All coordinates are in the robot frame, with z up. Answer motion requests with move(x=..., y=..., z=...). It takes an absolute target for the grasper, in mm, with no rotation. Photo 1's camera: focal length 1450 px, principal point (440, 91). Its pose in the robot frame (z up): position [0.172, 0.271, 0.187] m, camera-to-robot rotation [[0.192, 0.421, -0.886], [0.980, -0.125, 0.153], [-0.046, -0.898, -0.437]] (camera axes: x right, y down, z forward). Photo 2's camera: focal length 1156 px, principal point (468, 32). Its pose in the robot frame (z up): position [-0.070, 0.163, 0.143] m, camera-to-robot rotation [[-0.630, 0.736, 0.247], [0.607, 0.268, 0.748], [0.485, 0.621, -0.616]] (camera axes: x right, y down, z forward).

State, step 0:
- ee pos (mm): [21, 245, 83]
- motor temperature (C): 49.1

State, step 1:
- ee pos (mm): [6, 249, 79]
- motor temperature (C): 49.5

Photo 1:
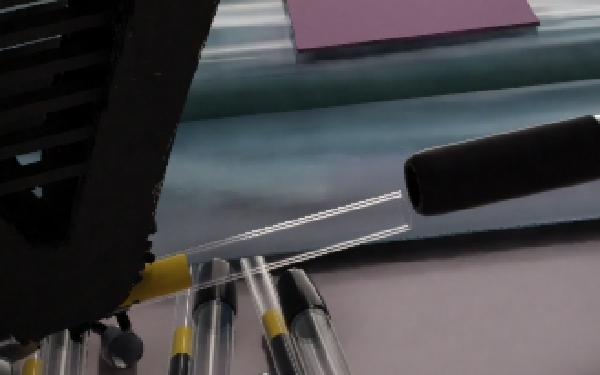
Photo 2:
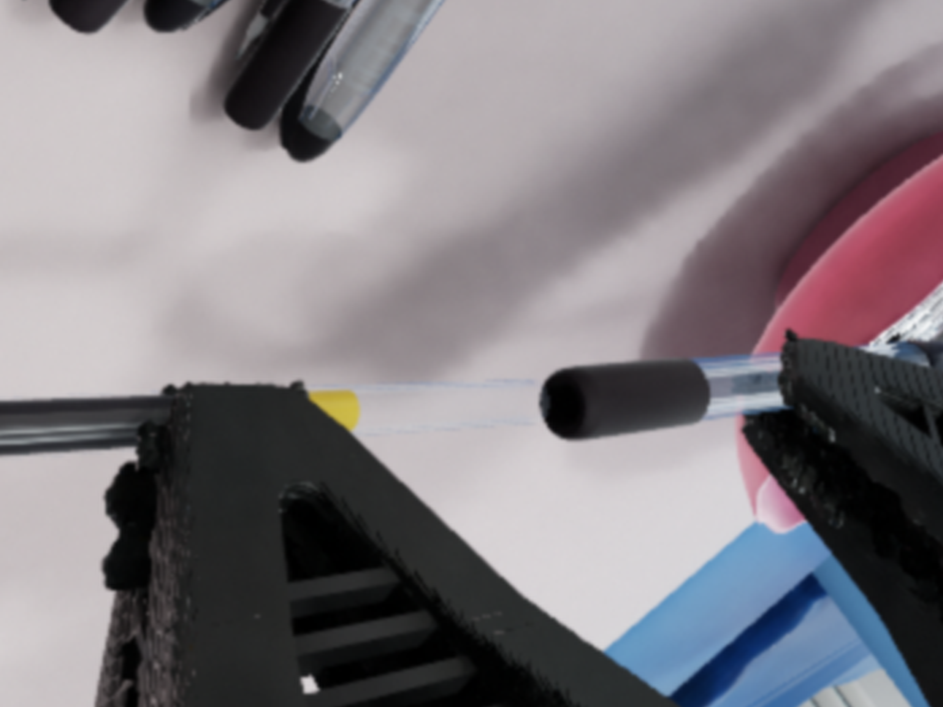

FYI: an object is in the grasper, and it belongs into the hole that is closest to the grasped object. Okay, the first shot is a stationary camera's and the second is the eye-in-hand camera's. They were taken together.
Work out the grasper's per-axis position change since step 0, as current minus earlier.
[-15, 4, -4]
